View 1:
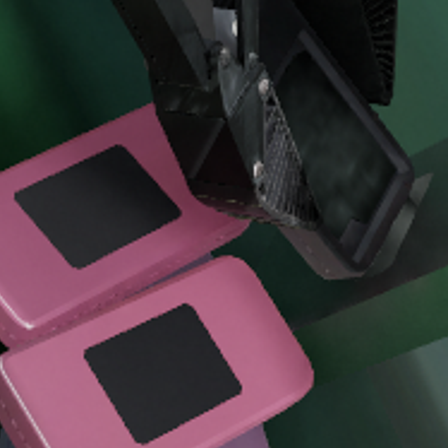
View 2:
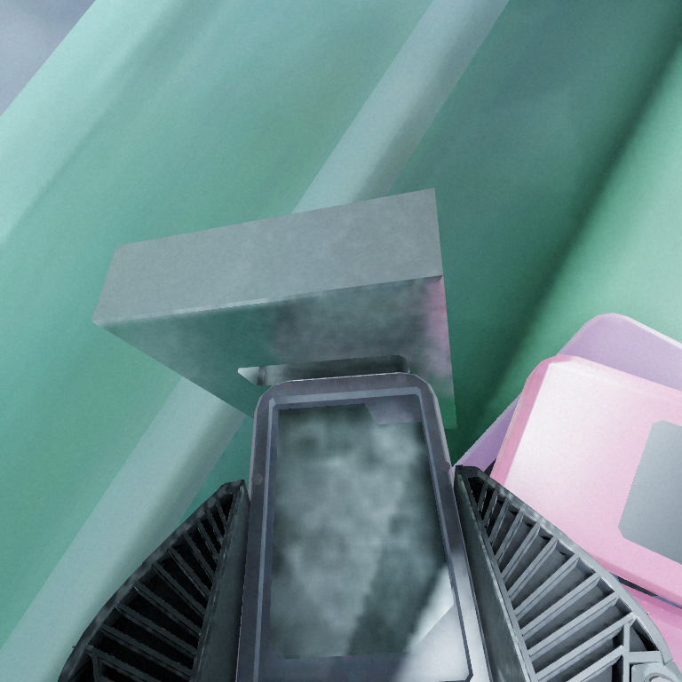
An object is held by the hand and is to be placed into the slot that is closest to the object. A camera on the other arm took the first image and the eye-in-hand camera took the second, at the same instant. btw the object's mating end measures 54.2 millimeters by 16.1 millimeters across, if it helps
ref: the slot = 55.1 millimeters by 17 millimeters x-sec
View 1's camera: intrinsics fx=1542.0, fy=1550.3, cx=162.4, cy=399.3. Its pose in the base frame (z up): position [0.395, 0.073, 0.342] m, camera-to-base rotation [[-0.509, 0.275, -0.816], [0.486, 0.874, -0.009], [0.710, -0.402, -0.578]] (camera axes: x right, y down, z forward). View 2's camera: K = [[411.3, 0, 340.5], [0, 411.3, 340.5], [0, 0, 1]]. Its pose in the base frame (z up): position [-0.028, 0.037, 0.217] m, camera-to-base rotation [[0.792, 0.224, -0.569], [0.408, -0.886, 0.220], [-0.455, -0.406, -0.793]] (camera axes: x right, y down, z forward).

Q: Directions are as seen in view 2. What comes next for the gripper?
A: Tilt the object's tail end 4° to the left and 10° further from the camera, pivoting on its leading end. Twist it 12° anticlockwise, as seen from its tail end. Move the object 7.3 mm to the left. Then guide it straight in.
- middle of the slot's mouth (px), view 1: [395, 225]
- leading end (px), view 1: [377, 232]
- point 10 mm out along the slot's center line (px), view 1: [377, 205]
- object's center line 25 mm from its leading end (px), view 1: [338, 182]
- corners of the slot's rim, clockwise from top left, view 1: [399, 187], [435, 169], [389, 268], [353, 284]
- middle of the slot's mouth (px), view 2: [322, 372]
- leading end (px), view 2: [344, 384]
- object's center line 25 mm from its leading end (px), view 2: [349, 461]
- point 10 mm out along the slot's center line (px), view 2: [320, 401]
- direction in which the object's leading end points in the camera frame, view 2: [-0.05, -0.81, 0.58]
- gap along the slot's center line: 4.1 mm
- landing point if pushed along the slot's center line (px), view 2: [344, 372]
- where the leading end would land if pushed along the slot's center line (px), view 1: [384, 240]
